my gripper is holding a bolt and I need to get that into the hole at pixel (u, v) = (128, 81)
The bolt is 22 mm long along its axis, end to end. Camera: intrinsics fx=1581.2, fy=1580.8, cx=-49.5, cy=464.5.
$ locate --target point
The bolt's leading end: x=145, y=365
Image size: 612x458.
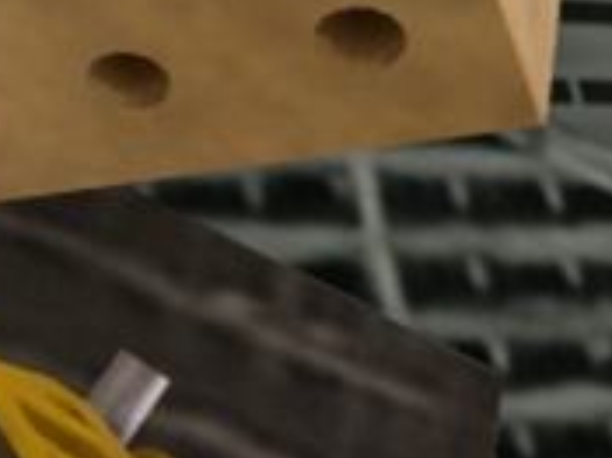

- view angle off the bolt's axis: 87.8°
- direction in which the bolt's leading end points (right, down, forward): [0.56, -0.83, -0.08]
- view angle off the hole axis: 50.6°
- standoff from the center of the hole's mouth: 23.6 mm
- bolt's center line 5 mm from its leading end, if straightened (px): x=134, y=413
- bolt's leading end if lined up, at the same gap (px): x=72, y=297
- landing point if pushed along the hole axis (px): x=193, y=154
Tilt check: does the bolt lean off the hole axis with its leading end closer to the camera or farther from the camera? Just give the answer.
closer
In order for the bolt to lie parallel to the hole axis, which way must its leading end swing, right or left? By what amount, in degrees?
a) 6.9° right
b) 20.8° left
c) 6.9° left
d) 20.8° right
b
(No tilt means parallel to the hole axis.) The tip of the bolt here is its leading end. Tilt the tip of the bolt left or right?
Left
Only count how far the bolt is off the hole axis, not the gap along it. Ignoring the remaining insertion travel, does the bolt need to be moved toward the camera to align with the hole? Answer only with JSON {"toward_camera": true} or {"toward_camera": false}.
{"toward_camera": true}
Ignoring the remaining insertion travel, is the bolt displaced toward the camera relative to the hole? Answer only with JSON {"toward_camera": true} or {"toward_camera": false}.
{"toward_camera": false}
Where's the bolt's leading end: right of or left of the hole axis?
right
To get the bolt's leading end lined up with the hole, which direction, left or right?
left
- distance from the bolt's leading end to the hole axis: 11.2 mm
